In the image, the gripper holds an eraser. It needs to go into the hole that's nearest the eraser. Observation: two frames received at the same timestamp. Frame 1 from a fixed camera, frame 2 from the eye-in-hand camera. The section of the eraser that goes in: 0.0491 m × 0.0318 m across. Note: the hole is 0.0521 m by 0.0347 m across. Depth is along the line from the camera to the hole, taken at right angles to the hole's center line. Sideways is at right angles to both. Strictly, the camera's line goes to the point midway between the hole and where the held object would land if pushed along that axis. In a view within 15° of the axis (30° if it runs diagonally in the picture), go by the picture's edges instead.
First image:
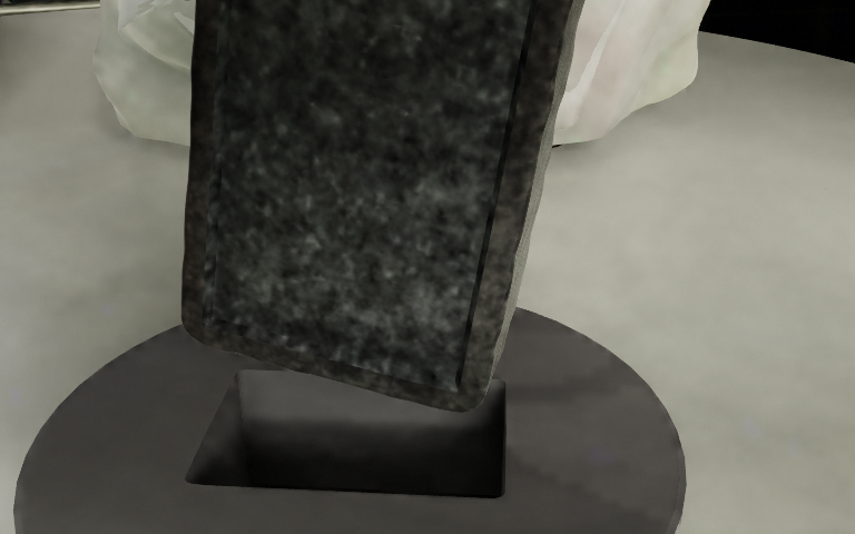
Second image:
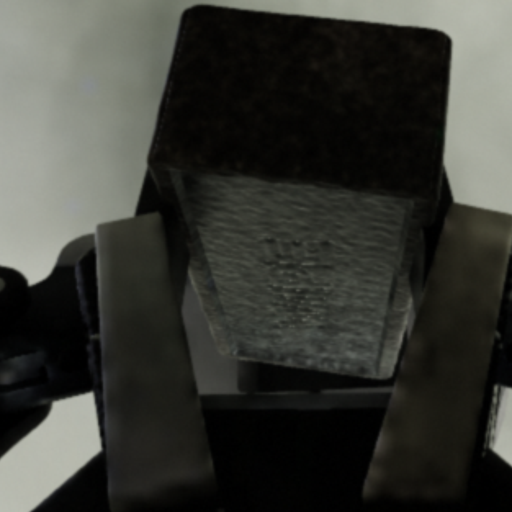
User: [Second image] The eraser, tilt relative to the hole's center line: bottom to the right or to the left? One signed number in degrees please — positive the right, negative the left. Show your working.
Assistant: Bottom at (312, 315)
50 mm back along its center line: (309, 252)
If it were straight, that would be at (276, 256)
The difference has a component of 29.8 px to the right
At about 4.19 px/mm, that's 29.8 / 4.19 = 7.1 mm
Its upper end leans asin(7.1 / 50) = 8° that way, so its bottom points to the left
Answer: -8
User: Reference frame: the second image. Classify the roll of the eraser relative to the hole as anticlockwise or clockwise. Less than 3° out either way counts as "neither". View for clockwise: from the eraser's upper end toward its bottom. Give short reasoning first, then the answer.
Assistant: Across its bottom, its midline runs from (234, 304) to (392, 326)
Matched to the hole, that would run from (233, 316) to (392, 314)
So it's rolled about 9° clockwise
Answer: Clockwise
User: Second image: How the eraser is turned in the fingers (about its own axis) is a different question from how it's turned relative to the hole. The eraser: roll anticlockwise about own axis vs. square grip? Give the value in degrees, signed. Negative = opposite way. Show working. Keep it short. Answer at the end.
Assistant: Across its bottom, its midline runs from (234, 304) to (392, 326)
Square in the fingers, that would run from (233, 316) to (392, 314)
So it's rolled about 9° clockwise
Answer: -9
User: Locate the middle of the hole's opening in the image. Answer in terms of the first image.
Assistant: (357, 427)
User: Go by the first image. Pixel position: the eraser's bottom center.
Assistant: (355, 335)
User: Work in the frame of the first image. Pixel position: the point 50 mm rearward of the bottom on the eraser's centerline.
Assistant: (397, 36)
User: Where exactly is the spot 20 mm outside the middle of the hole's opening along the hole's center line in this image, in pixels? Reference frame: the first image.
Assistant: (352, 327)
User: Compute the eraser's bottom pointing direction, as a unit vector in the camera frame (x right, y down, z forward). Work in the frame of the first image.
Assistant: [-0.15, 0.89, 0.43]
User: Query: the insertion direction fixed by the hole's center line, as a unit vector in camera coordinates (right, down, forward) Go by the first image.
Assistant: [0.00, 0.90, 0.43]
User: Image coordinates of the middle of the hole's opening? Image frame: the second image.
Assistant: (321, 332)
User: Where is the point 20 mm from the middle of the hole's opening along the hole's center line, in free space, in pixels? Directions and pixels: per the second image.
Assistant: (310, 313)
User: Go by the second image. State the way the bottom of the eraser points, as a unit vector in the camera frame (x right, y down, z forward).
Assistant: [0.04, 0.45, 0.89]
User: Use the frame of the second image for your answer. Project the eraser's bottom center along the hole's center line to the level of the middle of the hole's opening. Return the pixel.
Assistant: (322, 332)
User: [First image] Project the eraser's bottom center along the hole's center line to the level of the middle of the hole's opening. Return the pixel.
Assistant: (359, 427)
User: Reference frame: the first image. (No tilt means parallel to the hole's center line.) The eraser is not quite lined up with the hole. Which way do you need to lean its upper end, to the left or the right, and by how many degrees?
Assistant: To the left, 9°
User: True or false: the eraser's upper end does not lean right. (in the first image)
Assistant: false
